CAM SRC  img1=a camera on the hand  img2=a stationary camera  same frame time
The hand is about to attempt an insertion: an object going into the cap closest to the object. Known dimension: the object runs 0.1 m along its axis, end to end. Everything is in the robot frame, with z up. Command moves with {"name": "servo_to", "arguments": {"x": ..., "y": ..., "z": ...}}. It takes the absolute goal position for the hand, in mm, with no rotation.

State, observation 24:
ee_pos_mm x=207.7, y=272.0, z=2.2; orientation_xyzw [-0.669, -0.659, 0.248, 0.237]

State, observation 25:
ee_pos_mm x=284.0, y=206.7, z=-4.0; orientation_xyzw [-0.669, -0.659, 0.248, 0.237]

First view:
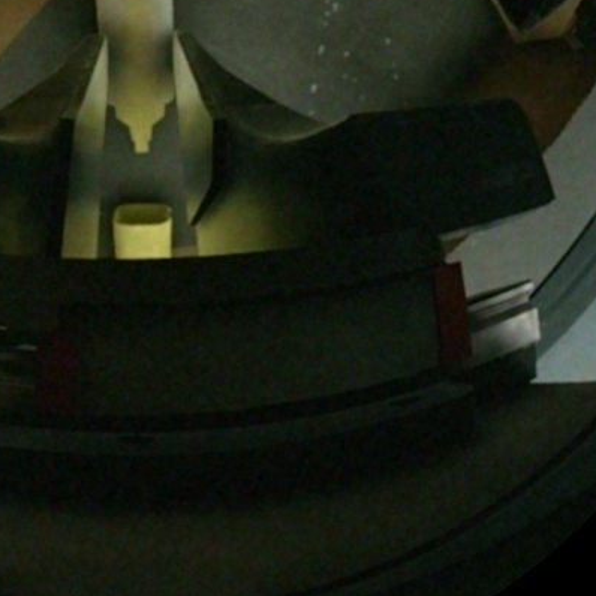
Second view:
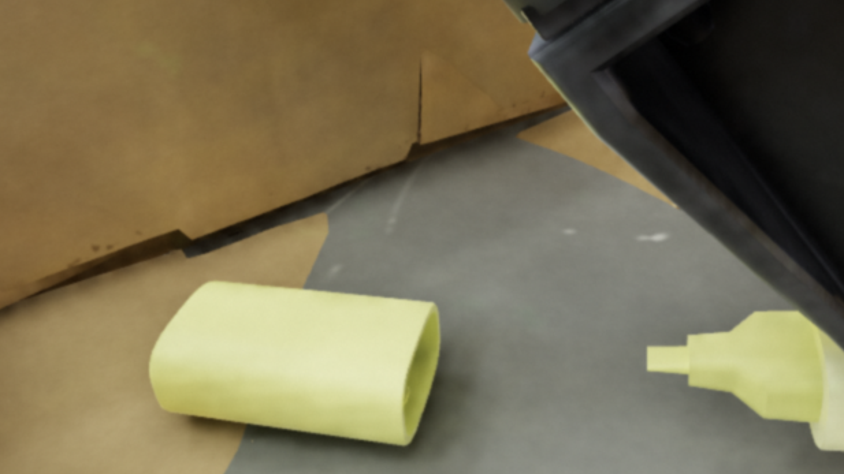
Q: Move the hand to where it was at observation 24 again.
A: {"name": "servo_to", "arguments": {"x": 207.7, "y": 272.0, "z": 2.2}}
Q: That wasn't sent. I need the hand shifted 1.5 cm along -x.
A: {"name": "servo_to", "arguments": {"x": 269.0, "y": 206.7, "z": -4.0}}
